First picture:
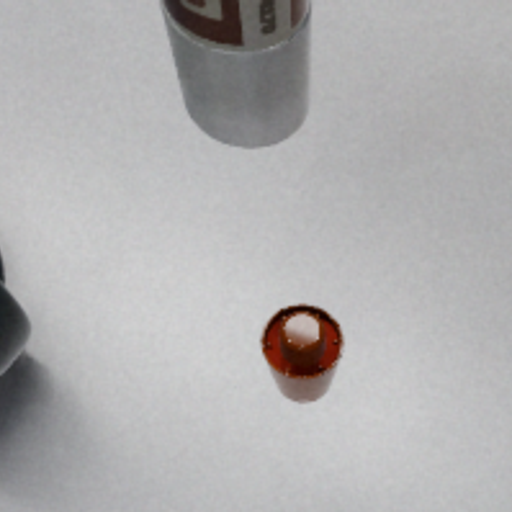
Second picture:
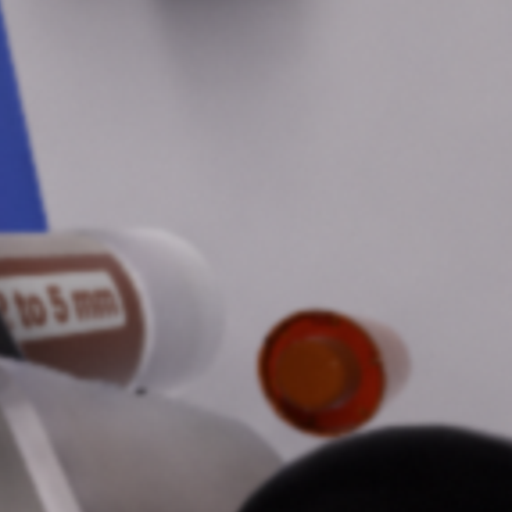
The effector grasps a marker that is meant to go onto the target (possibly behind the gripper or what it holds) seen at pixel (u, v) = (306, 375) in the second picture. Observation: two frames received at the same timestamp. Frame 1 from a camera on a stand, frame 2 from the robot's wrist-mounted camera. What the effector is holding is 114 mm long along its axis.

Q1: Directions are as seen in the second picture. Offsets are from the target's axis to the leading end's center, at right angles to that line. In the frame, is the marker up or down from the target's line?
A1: It's up from the line in the frame.

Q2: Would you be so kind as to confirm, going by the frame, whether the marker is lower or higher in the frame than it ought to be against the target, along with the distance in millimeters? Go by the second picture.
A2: Higher, 10.5 mm

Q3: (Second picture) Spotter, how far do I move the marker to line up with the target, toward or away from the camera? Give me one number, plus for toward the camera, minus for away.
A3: -4.7 mm
